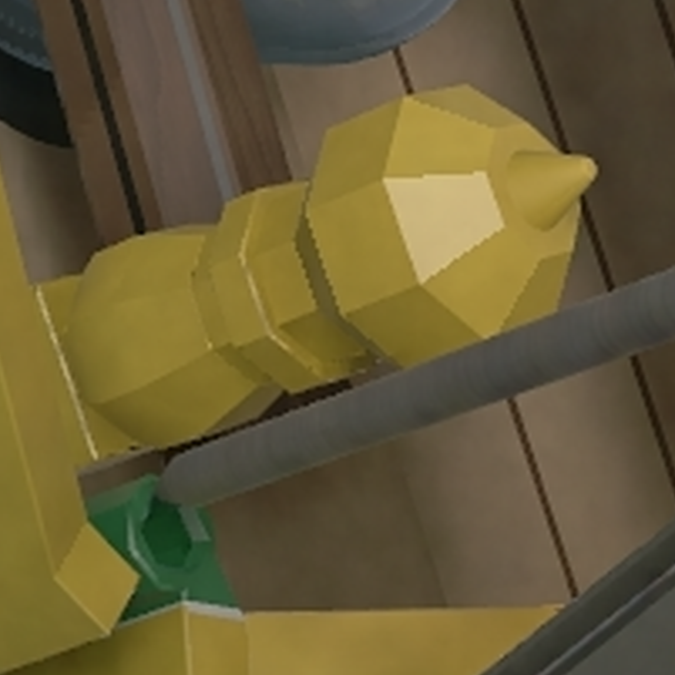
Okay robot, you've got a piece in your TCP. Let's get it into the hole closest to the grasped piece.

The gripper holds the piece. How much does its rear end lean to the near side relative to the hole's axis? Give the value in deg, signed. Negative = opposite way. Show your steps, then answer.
If it were straight, the piece would be seen about 48° from end-on
It's seen about 32° from end-on
Its rear end leans 48 - 32 = 16° to the near side, so its leading end points to the far side
So: 16
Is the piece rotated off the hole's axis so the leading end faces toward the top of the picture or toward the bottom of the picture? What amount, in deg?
0°
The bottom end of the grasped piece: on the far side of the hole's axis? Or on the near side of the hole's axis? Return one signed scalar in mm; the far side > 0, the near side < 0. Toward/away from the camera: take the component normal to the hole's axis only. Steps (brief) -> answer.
Leading end at [163, 490], hole at [173, 534]
Gap along the axis ≈ 1.9 mm
Pushed straight in, it lands at [144, 497]
Its miss has a component of 14.7 px to the near side
Scale that way ≈ 9.47 px/mm
Offset = 14.7 / 9.47 = 1.6 mm
So: -1.6
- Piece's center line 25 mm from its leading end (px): [351, 421]
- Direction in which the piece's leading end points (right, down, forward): [-0.62, 0.24, 0.75]
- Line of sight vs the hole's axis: 48°
